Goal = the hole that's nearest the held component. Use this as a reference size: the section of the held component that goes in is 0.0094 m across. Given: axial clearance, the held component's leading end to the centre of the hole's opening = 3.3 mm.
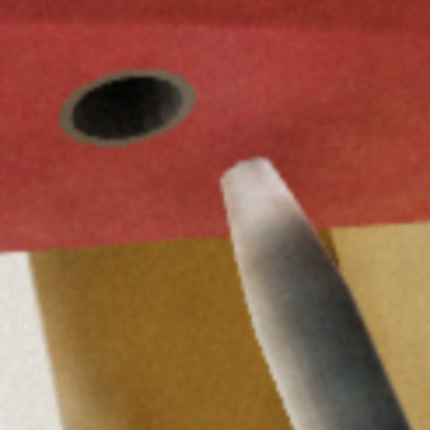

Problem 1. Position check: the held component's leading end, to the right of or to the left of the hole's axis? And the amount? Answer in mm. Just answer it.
Right, 10 mm

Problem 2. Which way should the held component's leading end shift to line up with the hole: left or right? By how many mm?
Left, 10 mm

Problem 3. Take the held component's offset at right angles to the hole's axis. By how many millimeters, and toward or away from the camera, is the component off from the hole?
13 mm away from the camera.

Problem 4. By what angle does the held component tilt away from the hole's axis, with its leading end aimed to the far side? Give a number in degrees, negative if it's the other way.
0

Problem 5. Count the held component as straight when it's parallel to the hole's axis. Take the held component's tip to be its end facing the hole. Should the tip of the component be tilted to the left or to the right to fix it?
The tip should be tilted to the right.

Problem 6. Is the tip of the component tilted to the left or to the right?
The tip is tilted to the left.
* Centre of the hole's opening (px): (127, 109)
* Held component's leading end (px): (245, 173)
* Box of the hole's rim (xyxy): [72, 76, 182, 139]
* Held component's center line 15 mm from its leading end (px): (295, 293)
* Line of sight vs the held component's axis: 65°
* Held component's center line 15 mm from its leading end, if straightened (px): (278, 299)
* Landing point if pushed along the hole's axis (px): (238, 147)
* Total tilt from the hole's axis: 7°
